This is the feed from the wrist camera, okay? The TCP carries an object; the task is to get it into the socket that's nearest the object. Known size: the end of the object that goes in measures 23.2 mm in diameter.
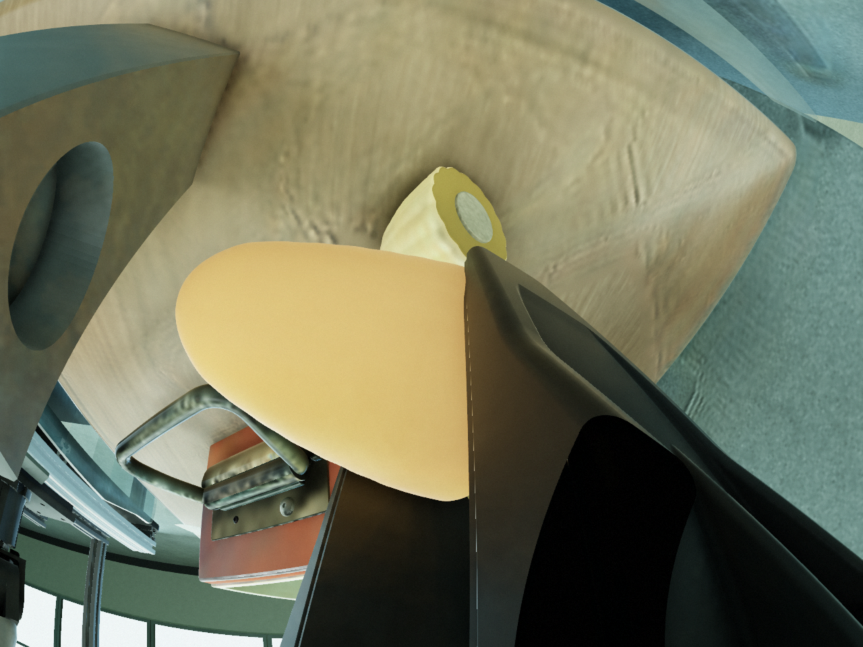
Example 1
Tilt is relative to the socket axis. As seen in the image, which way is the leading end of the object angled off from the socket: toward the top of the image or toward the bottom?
top

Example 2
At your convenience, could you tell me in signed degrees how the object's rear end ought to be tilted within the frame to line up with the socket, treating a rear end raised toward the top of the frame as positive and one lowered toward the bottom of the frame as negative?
+2°

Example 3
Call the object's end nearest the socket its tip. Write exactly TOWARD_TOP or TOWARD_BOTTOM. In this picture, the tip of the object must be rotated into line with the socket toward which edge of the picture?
TOWARD_BOTTOM

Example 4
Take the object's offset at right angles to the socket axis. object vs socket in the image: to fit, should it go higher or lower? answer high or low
high

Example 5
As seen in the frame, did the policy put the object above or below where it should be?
Below

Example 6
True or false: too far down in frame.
True

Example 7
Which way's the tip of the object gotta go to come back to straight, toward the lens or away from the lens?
Toward

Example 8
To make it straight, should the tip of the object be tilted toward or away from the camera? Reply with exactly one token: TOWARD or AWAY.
TOWARD

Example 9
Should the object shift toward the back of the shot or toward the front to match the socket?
Toward the front

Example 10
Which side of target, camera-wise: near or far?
Far.

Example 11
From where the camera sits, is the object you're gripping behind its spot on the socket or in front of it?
Behind
